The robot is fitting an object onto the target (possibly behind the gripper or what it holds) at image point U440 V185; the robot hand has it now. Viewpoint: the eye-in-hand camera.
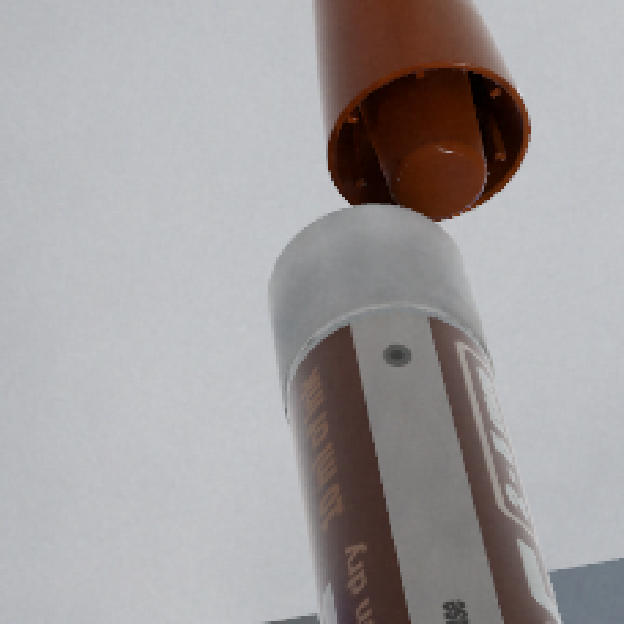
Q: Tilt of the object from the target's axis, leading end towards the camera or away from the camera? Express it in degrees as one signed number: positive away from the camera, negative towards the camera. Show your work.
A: Leading end at [366, 288]
30 mm back along its center line: [411, 494]
If it were straight, that would be at [427, 537]
The difference has a component of 41.7 px towards the camera
At about 8.27 px/mm, that's 41.7 / 8.27 = 5.0 mm
Its back end leans asin(5.0 / 30) = 10° that way, so its leading end points away from the camera
Final answer: 10
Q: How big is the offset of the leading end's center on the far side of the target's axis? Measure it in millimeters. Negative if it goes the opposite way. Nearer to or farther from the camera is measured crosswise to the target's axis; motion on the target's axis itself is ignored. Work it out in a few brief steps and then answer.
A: Leading end at [366, 288], target at [440, 185]
Gap along the axis ≈ 5.9 mm
Pushed straight on, it lands at [356, 244]
Its miss has a component of 34.7 px away from the camera
Scale that way ≈ 8.31 px/mm
Offset = 34.7 / 8.31 = 4.2 mm
Final answer: 4.2
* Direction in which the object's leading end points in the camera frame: [-0.04, -0.60, 0.80]
